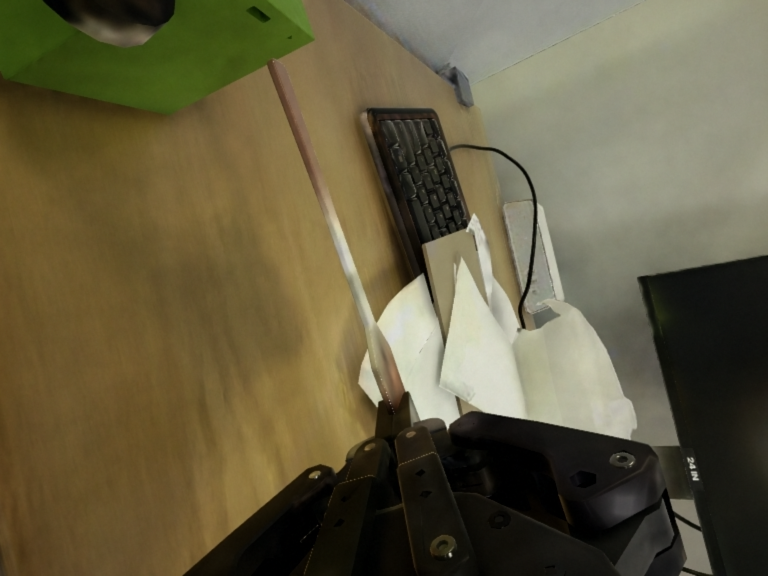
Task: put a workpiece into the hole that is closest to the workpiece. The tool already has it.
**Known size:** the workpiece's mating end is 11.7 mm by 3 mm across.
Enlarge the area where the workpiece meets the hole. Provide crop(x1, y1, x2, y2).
crop(180, 0, 390, 210)
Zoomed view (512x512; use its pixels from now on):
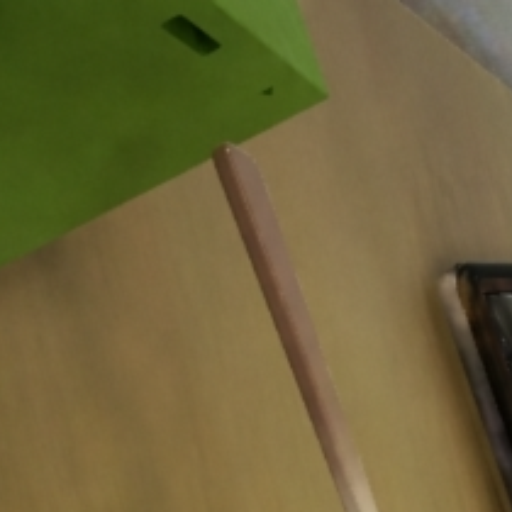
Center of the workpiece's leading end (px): (231, 150)
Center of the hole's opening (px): (192, 36)
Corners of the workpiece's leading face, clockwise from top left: (206, 144), (223, 135), (256, 156), (239, 164)
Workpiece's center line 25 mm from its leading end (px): (291, 316)
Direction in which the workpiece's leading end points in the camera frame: [-0.33, -0.93, -0.15]
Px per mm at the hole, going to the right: 7.0
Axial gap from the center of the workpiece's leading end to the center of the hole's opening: 14.9 mm
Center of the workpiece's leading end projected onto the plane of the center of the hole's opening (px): (194, 48)
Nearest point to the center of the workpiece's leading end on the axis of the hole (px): (229, 140)
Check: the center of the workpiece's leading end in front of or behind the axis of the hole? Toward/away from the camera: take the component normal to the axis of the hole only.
Behind
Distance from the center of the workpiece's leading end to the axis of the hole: 3.3 mm
